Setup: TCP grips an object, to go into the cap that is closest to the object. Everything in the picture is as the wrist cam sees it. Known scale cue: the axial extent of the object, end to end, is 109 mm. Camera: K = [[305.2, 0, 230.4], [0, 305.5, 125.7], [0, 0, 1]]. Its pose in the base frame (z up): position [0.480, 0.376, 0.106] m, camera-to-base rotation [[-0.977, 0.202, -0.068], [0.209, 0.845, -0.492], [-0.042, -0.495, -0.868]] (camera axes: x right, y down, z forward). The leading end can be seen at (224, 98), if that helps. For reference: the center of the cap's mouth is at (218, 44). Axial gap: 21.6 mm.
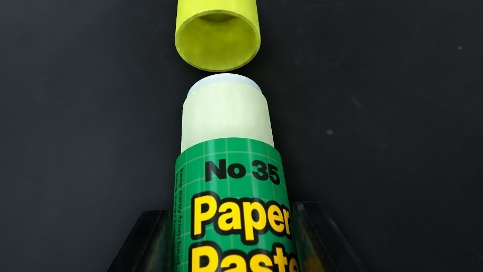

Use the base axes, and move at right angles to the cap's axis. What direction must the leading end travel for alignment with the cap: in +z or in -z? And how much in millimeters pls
2.6 mm +z
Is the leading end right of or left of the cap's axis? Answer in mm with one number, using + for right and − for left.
1.7
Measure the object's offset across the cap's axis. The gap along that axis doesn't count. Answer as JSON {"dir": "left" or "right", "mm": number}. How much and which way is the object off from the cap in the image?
{"dir": "right", "mm": 1.7}
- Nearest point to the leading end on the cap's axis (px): (219, 94)
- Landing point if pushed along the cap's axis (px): (223, 49)
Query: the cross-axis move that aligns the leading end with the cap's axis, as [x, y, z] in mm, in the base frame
[1.5, -0.3, 2.6]
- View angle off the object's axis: 50 degrees
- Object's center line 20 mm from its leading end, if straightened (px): (226, 154)
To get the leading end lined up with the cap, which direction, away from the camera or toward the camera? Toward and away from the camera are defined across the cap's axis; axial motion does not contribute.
Toward
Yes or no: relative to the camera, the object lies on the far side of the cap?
Yes
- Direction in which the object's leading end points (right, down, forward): [-0.06, -0.82, 0.57]
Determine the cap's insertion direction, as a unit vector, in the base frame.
[-0.17, -0.99, 0.00]
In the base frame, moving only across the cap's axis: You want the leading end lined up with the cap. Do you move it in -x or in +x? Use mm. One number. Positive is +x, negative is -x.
1.5
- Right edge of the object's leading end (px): (262, 97)
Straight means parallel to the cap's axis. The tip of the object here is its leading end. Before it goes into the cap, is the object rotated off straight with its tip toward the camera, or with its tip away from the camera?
It's rotated with its tip away from the camera.
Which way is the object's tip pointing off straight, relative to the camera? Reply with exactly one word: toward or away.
away
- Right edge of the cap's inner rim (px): (257, 43)
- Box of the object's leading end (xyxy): [186, 71, 262, 120]
